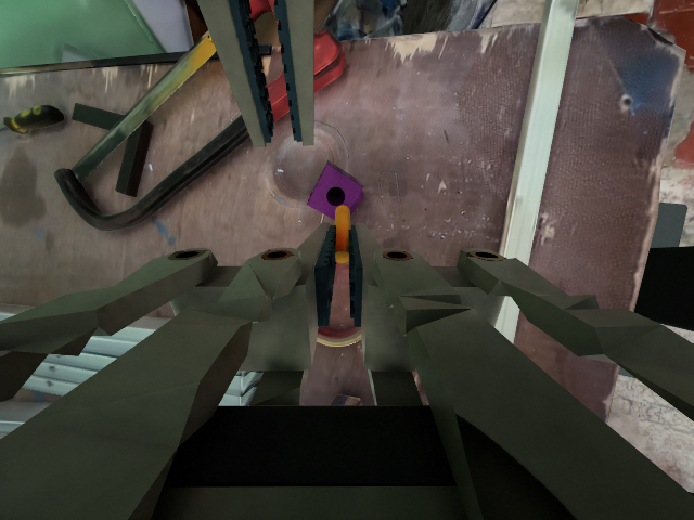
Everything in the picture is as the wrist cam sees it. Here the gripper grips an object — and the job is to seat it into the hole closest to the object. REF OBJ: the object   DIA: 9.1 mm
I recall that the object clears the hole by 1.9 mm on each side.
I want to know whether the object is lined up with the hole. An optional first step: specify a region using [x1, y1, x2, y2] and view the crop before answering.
[280, 160, 390, 270]
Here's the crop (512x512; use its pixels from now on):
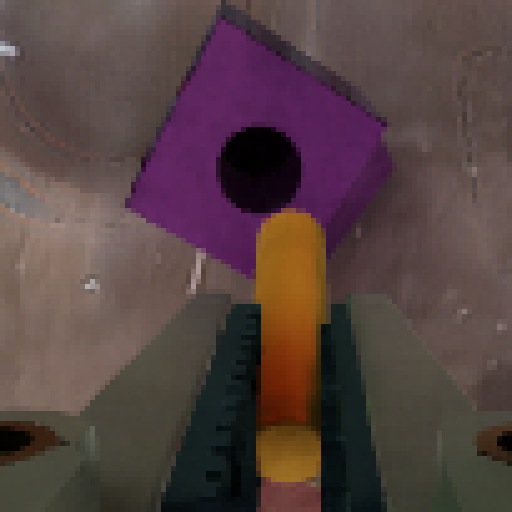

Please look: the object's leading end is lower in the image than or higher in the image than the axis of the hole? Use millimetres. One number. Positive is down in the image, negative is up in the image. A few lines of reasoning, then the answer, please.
Leading end at (291, 230), hole at (259, 170)
Gap along the axis ≈ 17.4 mm
Pushed straight in, it lands at (285, 199)
Its miss has a component of 29.3 px down in the image
Scale that way ≈ 6.81 px/mm
Offset = 29.3 / 6.81 = 4.3 mm
Answer: 4.3

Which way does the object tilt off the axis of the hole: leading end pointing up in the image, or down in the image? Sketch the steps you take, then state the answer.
Leading end at (291, 230)
30 mm back along its center line: (289, 370)
If it were straight, that would be at (306, 307)
The difference has a component of 66.3 px down in the image
At about 8.57 px/mm, that's 66.3 / 8.57 = 7.7 mm
Its rear end leans asin(7.7 / 30) = 15° that way, so its leading end points up in the image
Answer: up
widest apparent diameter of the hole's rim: 89 px
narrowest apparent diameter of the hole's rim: 86 px
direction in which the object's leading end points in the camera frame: [-0.01, -0.70, 0.71]
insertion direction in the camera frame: [-0.07, -0.49, 0.87]
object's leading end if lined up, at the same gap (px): (263, 199)
